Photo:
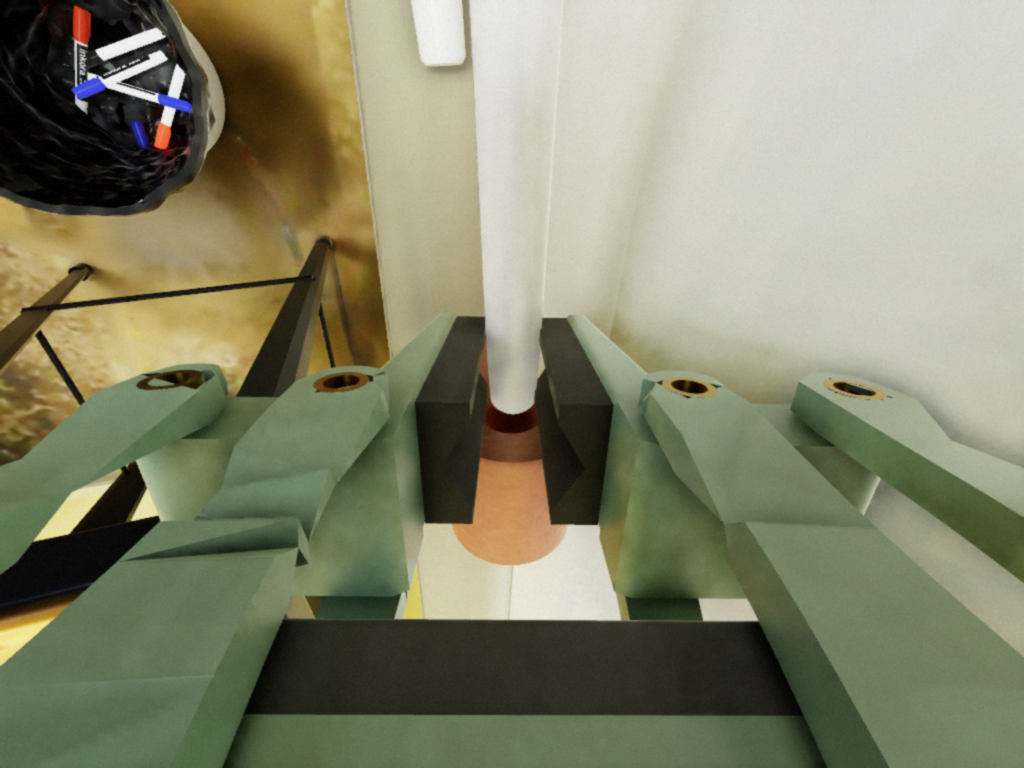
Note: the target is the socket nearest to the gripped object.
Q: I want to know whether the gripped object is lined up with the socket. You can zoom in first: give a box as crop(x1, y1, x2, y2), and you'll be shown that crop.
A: crop(410, 240, 650, 480)
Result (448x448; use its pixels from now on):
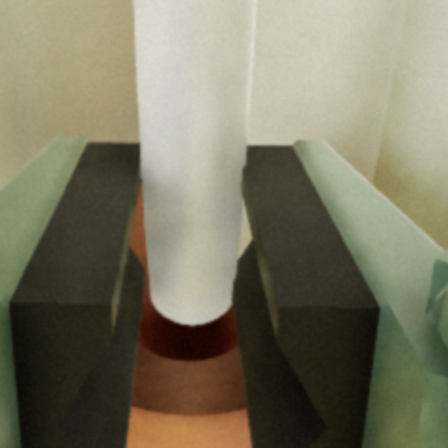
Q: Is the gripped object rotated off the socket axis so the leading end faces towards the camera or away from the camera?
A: away
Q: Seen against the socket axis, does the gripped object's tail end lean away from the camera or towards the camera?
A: towards
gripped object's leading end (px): (192, 299)
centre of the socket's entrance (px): (190, 323)
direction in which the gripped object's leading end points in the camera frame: [0.00, 0.71, 0.70]
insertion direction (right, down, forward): [-0.02, 0.84, 0.55]
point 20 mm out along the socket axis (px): (193, 205)
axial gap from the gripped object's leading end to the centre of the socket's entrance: 0.0045 m
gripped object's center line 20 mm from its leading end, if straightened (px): (195, 175)
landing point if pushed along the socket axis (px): (191, 324)
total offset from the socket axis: 0.0002 m
